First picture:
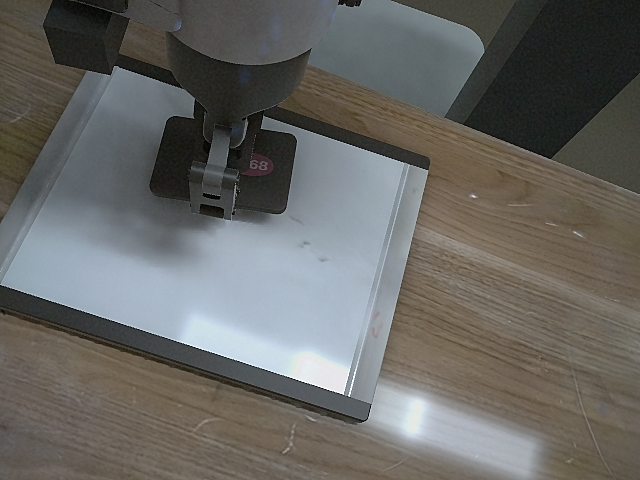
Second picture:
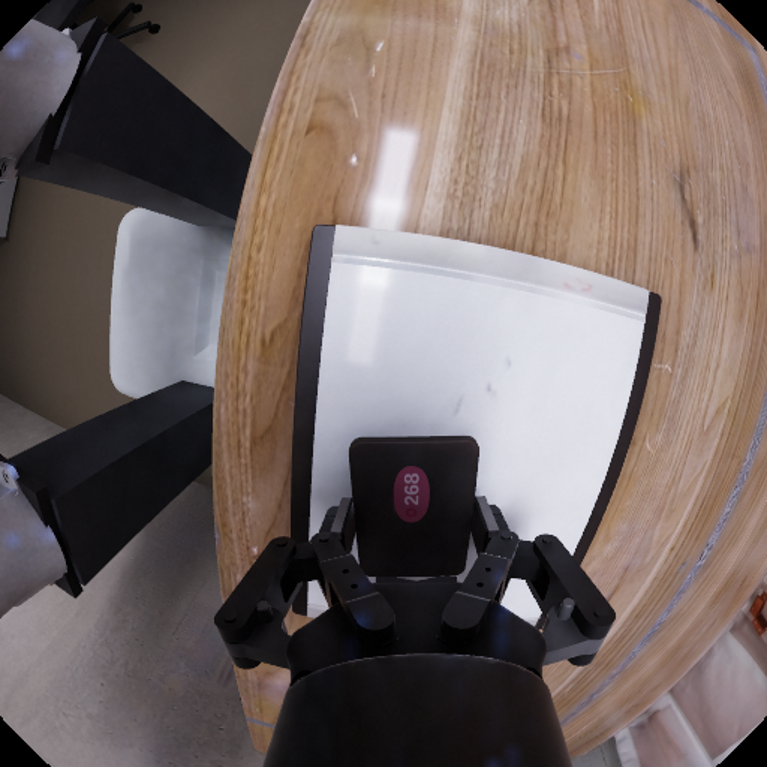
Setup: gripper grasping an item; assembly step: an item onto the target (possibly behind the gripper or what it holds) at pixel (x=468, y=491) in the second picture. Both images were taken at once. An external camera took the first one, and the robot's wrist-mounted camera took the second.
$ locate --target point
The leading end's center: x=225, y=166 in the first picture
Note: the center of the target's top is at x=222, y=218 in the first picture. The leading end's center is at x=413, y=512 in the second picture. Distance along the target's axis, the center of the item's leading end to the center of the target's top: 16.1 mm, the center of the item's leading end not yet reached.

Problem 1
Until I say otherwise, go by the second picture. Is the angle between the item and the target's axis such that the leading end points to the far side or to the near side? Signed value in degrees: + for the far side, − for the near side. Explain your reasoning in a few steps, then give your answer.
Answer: If it were straight, the item would be seen about 34° from end-on
It's seen about 38° from end-on
Its back end leans 38 - 34 = 4° to the far side, so its leading end points to the near side
Answer: -4

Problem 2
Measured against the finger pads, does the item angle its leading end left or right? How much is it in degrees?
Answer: Can't tell exactly from this view: somewhere between 11° left and 18° right. I'd look again from closer, or from another side.

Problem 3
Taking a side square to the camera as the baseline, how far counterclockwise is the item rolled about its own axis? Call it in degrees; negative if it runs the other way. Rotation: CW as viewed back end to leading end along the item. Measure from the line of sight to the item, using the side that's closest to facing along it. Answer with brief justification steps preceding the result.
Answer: Across its leading end, its midline runs from x=355, y=512 to x=471, y=511
Square to the camera, that would run from x=355, y=514 to x=471, y=509
So it's rolled about 2° clockwise
Answer: -2

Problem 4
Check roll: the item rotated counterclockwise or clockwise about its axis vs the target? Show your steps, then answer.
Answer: Across its leading end, its midline runs from x=355, y=512 to x=471, y=511
Matched to the target, that would run from x=355, y=505 to x=469, y=518
So it's rolled about 9° counterclockwise
Answer: Counterclockwise

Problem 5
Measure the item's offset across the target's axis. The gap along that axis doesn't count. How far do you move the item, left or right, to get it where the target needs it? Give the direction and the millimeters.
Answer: 33.9 mm right

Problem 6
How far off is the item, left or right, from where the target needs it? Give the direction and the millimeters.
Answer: 33.9 mm left
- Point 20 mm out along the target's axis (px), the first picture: x=221, y=206
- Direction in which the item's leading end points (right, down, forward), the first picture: [-0.09, 0.39, 0.92]
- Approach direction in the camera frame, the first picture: [-0.15, 0.37, 0.92]
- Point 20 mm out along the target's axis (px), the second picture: x=474, y=508
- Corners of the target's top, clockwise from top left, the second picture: x=312, y=222, x=663, y=294, x=544, y=629, x=291, y=613
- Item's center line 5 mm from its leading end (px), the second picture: x=413, y=518
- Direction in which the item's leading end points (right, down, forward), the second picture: [0.05, -0.28, 0.96]
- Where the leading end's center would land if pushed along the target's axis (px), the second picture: x=412, y=498
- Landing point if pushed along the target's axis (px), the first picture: x=225, y=176
